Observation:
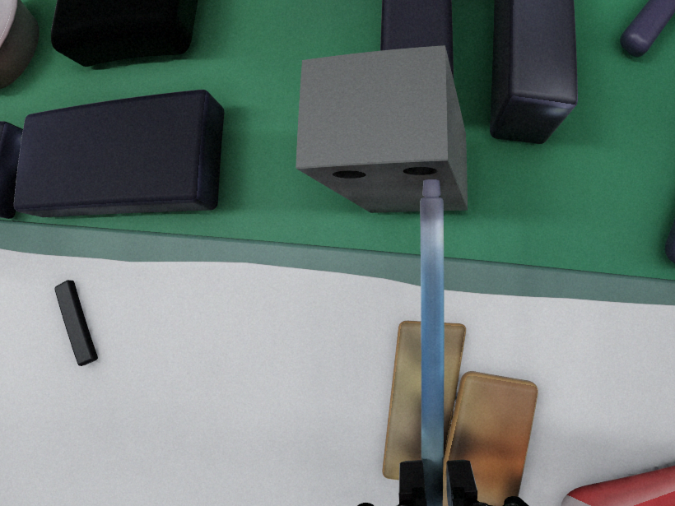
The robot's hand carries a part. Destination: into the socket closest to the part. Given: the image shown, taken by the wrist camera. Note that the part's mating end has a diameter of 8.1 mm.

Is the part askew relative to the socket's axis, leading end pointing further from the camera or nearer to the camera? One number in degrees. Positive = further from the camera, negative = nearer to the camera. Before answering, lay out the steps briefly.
If it were straight, the part would be seen about 77° from end-on
It's seen about 81° from end-on
Its rear end leans 81 - 77 = 4° further from the camera, so its leading end points nearer to the camera
Answer: -4

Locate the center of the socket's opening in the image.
x=420, y=171

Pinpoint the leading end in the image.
x=431, y=180

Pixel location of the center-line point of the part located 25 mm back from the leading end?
x=432, y=252

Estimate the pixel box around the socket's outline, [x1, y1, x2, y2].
[402, 166, 437, 175]

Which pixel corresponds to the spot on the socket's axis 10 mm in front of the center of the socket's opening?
x=420, y=198

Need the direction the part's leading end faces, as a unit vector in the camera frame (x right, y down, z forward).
[-0.01, -1.00, 0.00]

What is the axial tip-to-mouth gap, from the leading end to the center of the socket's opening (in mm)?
4.3

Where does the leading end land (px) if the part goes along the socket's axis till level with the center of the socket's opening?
x=431, y=168
